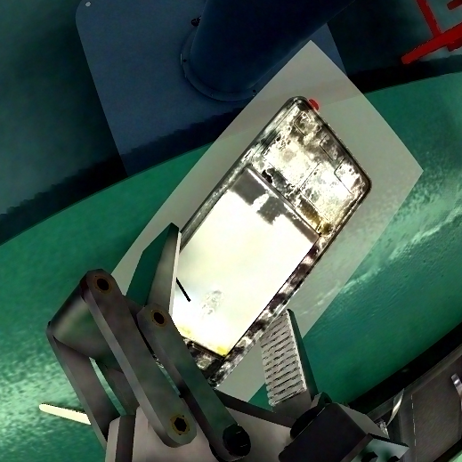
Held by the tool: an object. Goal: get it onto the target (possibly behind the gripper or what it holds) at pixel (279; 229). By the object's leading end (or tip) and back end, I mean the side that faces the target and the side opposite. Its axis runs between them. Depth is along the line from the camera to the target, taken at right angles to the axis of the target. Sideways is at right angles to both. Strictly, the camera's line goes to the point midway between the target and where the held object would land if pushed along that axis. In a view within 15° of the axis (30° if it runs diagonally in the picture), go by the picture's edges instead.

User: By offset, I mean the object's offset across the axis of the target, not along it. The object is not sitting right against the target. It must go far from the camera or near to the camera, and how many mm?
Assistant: Far from the camera, by 14 mm.

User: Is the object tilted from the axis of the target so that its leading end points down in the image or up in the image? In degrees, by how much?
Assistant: Up, 2 degrees

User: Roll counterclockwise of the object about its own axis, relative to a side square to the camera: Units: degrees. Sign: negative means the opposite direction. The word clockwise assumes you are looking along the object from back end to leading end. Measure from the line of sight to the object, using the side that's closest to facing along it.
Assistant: -2

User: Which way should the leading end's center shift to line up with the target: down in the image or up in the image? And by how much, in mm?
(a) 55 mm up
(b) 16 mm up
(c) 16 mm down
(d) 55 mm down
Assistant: b

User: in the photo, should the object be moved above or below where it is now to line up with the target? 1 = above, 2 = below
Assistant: 1

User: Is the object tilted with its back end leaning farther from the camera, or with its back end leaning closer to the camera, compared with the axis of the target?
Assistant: Farther

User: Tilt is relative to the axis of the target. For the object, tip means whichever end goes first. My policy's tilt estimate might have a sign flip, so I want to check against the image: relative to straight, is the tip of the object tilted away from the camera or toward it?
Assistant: The tip is tilted toward the camera.

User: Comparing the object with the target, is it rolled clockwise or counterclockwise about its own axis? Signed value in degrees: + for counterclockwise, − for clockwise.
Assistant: 1

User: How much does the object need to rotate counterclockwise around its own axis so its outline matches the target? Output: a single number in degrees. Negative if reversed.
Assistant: -1

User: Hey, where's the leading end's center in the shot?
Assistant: [251, 247]

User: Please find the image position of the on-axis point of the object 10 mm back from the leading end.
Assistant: [259, 253]

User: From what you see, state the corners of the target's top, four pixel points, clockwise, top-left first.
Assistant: [311, 39], [423, 171], [245, 404], [85, 309]

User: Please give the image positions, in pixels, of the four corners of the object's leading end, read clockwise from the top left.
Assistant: [300, 85], [373, 176], [211, 385], [104, 334]

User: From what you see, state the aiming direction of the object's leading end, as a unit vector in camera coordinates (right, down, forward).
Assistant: [-0.40, -0.29, 0.87]

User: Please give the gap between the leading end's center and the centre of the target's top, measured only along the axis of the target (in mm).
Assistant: 10 mm

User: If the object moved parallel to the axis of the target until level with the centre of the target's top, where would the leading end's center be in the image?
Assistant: [246, 244]

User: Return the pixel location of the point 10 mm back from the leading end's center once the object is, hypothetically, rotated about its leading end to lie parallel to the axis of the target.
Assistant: [257, 251]
